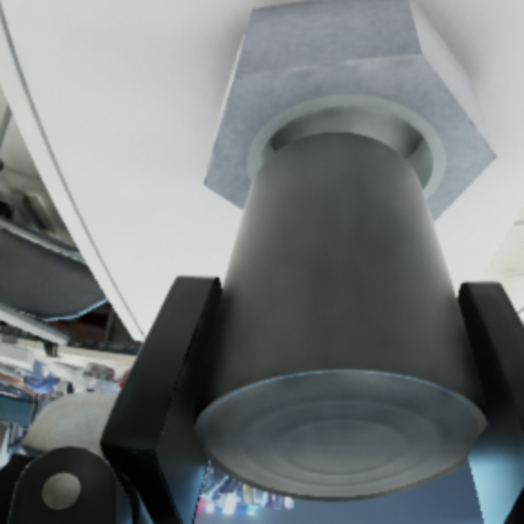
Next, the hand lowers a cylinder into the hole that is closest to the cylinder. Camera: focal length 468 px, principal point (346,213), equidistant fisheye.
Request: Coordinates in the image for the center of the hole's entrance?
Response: (346,171)
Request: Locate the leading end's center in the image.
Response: (335,209)
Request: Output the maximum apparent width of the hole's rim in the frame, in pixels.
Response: 174 px
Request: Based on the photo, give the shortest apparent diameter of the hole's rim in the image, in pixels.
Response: 115 px
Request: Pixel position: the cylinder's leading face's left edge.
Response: (248,212)
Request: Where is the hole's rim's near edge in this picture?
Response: (346,105)
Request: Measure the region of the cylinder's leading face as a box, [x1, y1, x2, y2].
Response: [248, 129, 422, 274]
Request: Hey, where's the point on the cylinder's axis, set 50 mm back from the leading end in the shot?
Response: (339,387)
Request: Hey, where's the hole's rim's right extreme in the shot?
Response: (432,170)
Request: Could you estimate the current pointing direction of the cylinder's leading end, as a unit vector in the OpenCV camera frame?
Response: [-0.03, -0.58, 0.81]
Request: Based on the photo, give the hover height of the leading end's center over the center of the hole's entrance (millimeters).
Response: 11 mm
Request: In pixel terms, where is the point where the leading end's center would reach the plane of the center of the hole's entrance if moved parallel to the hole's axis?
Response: (335,174)
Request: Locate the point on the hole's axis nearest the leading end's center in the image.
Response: (347,207)
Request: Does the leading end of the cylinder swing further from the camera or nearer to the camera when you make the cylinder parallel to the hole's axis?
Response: nearer
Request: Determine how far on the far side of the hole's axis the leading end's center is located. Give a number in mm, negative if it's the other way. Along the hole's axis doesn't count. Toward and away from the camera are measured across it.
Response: 1
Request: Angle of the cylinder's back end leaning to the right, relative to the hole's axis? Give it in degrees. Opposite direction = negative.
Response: 1
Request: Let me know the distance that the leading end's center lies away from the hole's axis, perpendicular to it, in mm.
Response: 3 mm
